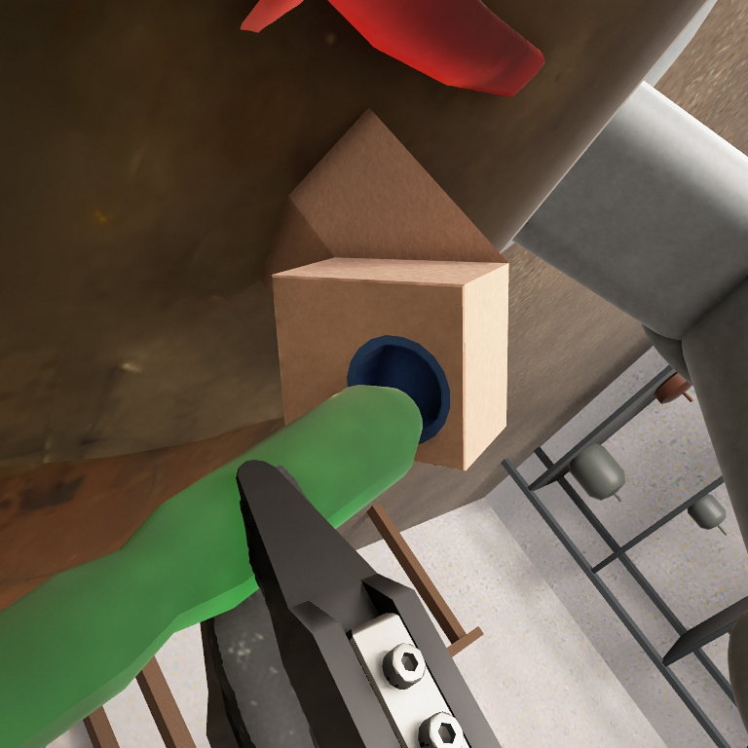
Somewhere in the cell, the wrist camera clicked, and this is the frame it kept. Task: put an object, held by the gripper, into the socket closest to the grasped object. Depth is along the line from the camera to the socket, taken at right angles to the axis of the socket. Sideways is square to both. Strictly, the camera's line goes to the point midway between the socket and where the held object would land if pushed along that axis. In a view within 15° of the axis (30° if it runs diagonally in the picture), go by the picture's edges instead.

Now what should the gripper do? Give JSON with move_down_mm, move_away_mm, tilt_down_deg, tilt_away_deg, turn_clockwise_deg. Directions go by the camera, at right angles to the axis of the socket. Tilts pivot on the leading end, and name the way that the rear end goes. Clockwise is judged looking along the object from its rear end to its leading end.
{"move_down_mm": -5.2, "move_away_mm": 4.2, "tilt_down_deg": 2, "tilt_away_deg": -6, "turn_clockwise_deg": 0}
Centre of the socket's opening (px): x=396, y=391
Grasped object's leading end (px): x=395, y=417
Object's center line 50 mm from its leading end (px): x=254, y=512
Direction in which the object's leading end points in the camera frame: [0.56, -0.32, 0.76]
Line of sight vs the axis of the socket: 33 degrees
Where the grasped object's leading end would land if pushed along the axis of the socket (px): x=418, y=399
